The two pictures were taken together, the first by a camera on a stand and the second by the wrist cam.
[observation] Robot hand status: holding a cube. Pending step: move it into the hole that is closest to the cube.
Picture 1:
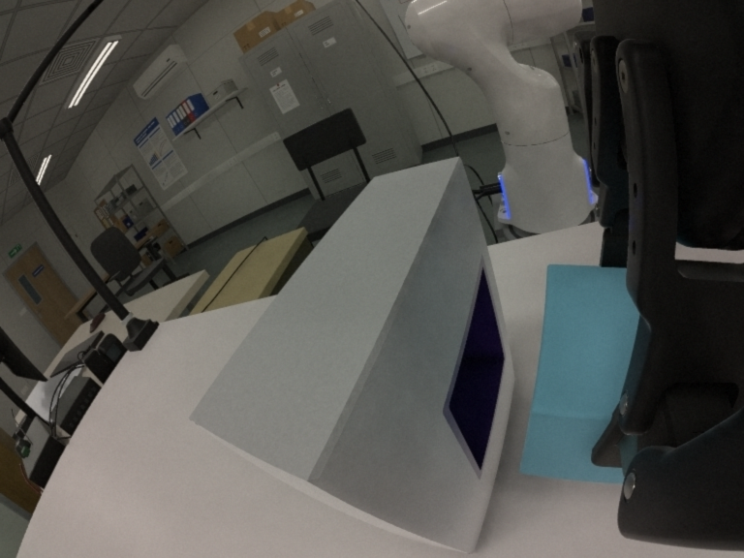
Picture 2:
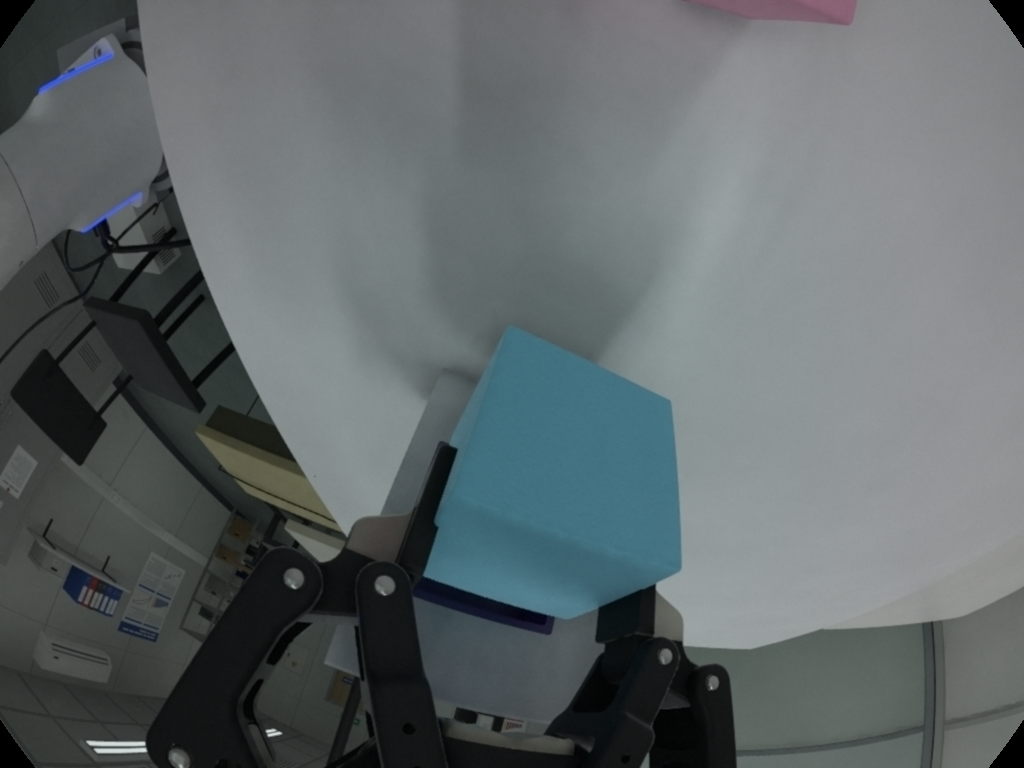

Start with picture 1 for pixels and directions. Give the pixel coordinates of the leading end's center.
[537, 376]
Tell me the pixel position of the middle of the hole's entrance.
[485, 375]
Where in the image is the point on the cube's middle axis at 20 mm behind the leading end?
[588, 380]
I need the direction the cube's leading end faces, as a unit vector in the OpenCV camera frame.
[-0.85, -0.04, 0.52]
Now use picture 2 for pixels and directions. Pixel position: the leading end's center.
[507, 523]
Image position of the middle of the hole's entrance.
[491, 536]
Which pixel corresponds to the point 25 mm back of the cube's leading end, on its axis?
[535, 494]
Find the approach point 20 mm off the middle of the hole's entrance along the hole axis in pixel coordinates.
[506, 522]
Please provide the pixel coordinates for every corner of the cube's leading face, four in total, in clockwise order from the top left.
[453, 430], [585, 483], [568, 620], [404, 569]
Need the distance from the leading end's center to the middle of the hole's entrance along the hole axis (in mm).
21.1
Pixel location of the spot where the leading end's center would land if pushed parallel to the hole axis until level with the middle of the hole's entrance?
[492, 537]
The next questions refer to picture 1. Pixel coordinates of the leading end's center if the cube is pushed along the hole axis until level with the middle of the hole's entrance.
[485, 375]
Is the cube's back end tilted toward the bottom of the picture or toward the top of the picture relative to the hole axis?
Down
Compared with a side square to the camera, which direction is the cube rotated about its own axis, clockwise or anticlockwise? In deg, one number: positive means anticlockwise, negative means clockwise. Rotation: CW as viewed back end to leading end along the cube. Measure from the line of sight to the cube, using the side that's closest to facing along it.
-32
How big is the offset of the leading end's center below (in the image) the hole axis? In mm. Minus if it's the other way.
-0.1
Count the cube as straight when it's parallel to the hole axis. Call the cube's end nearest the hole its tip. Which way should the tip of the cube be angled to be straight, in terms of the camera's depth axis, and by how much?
Away from the camera, 3°
